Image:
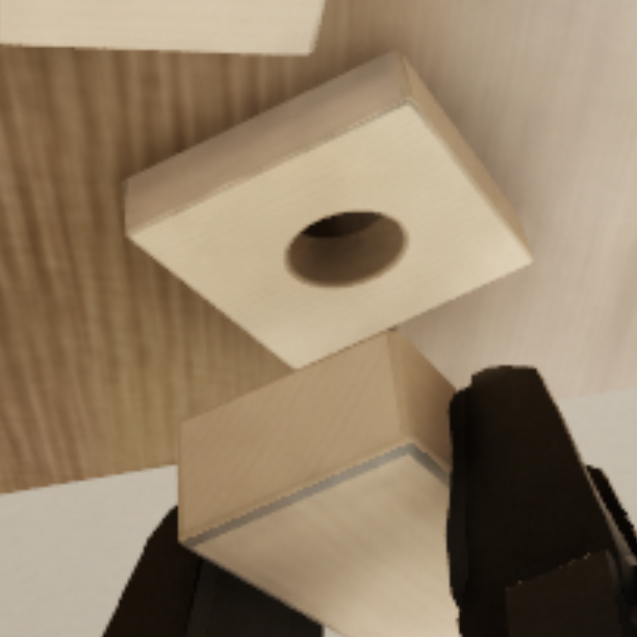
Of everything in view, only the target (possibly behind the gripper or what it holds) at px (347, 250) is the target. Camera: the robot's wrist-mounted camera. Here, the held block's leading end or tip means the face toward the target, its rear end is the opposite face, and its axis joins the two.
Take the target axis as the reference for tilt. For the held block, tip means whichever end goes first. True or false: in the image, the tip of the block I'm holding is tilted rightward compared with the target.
True

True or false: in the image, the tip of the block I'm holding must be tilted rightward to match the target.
False

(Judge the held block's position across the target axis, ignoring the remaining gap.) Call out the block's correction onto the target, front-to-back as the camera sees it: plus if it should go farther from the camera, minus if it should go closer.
-5.1 mm

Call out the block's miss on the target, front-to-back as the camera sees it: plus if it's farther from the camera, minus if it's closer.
+5.1 mm

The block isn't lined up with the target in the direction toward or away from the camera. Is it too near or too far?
Too far

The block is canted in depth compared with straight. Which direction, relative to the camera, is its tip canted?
Away from the camera

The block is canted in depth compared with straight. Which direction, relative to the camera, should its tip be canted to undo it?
Toward the camera

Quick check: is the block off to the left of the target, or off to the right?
It's off to the right.

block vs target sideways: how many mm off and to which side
0.8 mm, right

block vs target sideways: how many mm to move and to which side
0.8 mm, left
